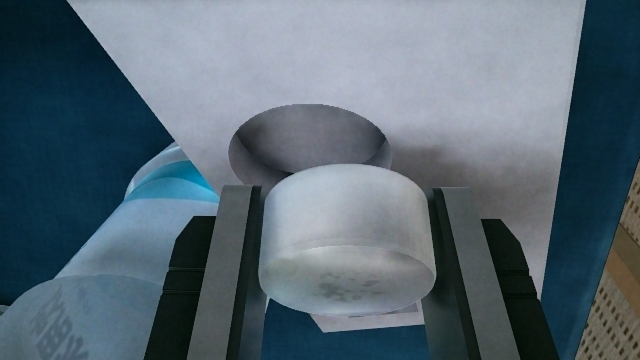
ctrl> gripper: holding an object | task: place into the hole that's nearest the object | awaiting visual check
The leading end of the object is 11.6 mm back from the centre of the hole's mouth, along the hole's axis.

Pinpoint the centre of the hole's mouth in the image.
(310, 161)
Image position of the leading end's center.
(345, 211)
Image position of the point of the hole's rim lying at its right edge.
(391, 162)
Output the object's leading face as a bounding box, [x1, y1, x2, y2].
[264, 163, 427, 248]
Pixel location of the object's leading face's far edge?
(342, 248)
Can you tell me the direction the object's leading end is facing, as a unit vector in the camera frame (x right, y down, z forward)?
[0.02, -0.82, 0.57]
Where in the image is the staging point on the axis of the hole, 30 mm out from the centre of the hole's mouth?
(304, 305)
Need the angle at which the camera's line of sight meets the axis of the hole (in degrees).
51
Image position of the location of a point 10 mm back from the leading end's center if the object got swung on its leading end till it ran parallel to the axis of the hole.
(345, 259)
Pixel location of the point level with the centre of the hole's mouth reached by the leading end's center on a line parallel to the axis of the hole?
(344, 162)
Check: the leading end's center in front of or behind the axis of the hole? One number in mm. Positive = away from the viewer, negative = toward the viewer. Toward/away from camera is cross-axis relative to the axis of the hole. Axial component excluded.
-0.1
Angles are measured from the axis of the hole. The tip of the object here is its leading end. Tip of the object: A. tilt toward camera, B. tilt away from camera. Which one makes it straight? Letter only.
B
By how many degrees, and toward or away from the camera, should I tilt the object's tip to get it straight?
2 degrees, away from the camera.
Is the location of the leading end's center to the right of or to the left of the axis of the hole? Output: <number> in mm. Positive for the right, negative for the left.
6.9
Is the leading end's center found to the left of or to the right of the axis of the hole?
right
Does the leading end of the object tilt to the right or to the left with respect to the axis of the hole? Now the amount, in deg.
0°
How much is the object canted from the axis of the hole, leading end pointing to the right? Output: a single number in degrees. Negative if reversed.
0
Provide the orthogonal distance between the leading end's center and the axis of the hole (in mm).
6.9
